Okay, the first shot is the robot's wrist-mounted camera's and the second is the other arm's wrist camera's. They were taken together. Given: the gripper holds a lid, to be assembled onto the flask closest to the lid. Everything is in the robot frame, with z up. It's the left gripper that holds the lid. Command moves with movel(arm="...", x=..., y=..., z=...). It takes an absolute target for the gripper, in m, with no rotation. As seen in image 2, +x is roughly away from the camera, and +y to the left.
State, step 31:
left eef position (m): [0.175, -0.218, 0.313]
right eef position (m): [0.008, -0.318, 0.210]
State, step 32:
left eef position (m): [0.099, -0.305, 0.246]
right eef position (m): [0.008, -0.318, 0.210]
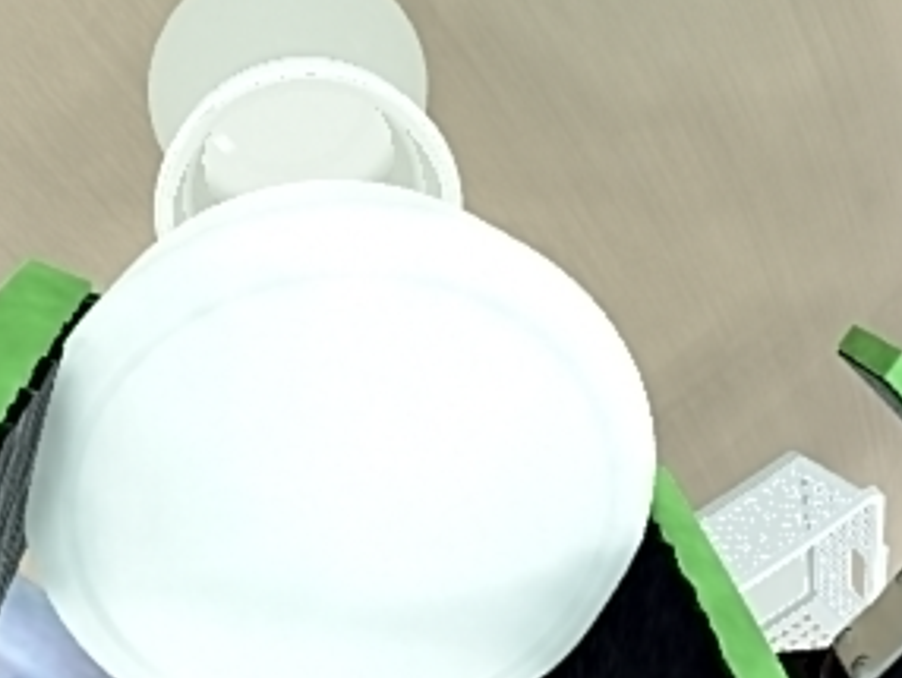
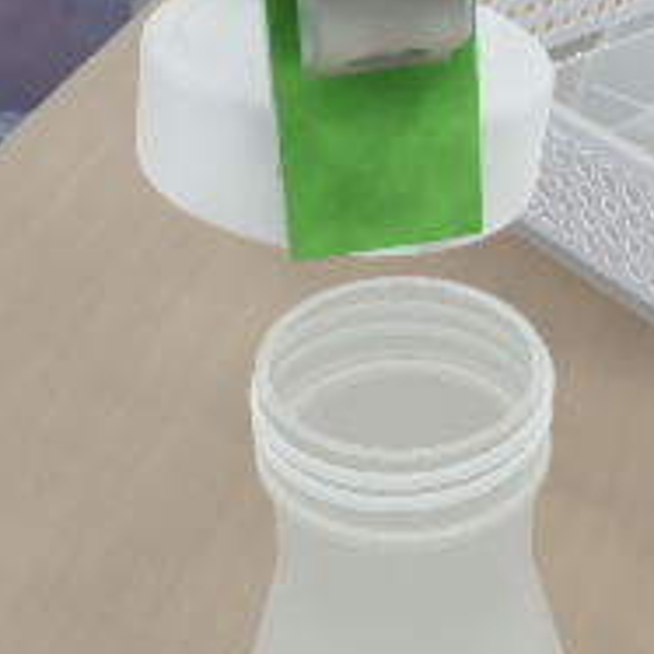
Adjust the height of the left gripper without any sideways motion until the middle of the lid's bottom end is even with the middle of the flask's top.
movel(arm="left", x=0.099, y=-0.305, z=0.206)
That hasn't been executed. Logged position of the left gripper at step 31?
[0.175, -0.218, 0.313]
